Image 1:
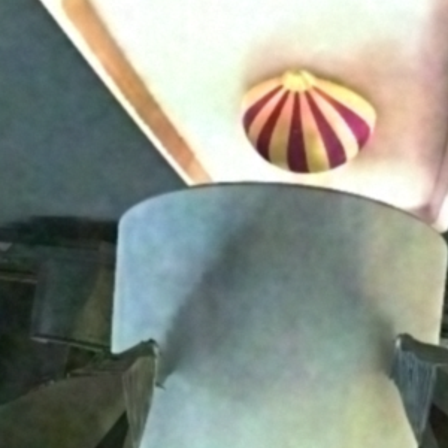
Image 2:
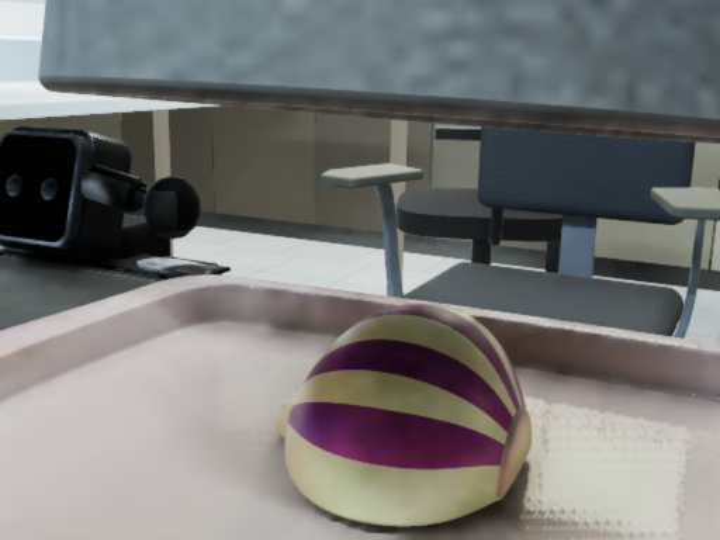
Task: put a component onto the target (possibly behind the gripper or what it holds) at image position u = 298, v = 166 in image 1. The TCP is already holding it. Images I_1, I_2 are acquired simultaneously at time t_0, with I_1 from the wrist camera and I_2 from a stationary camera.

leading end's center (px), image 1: [283, 245]
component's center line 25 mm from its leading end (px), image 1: [277, 308]
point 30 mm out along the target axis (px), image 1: [286, 234]
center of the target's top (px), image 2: [419, 312]
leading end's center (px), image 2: [416, 122]
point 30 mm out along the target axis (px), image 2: [425, 151]
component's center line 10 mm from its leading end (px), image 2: [421, 64]
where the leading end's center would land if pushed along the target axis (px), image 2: [410, 311]
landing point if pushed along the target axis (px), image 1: [297, 164]
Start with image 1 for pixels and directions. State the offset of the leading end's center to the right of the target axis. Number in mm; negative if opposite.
0
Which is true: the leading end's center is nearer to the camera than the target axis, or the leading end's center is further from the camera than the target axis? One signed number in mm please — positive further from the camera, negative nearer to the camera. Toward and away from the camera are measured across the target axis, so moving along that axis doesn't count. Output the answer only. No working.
-2
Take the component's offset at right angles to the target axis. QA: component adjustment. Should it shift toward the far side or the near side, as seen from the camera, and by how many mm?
Far side, 2 mm
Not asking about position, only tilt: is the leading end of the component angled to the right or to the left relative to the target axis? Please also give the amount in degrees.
5 deg left
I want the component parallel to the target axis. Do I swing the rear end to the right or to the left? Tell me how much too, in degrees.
5 deg left
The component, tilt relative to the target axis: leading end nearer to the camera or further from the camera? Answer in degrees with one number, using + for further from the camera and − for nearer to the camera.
0
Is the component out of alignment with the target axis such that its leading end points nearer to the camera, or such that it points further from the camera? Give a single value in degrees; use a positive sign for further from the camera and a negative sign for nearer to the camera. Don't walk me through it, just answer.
0
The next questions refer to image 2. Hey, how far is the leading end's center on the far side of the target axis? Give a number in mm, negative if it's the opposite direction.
1
